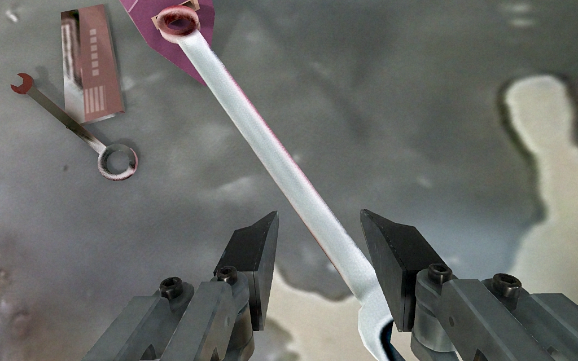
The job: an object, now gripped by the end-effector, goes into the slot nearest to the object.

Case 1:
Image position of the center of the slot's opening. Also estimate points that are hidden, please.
(176, 13)

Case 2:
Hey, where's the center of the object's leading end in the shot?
(169, 11)

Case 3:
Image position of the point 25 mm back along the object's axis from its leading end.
(190, 39)

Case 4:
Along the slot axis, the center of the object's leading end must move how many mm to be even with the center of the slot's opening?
1.6 mm

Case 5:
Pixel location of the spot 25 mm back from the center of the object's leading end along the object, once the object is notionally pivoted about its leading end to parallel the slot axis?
(191, 42)

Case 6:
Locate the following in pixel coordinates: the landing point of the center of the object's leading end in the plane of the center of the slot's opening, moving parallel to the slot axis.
(168, 9)

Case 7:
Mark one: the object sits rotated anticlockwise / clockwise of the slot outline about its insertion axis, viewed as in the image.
clockwise

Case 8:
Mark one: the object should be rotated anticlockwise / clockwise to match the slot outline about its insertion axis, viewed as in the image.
anticlockwise

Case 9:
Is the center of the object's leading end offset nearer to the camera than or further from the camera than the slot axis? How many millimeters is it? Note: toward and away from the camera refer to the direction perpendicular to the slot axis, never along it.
5.5 mm nearer

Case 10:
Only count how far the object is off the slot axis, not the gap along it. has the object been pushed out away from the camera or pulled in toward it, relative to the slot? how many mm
pulled in toward the camera, 5.5 mm

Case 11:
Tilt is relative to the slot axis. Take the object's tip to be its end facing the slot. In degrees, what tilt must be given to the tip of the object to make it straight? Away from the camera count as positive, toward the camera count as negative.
-6°

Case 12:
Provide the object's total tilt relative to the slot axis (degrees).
6
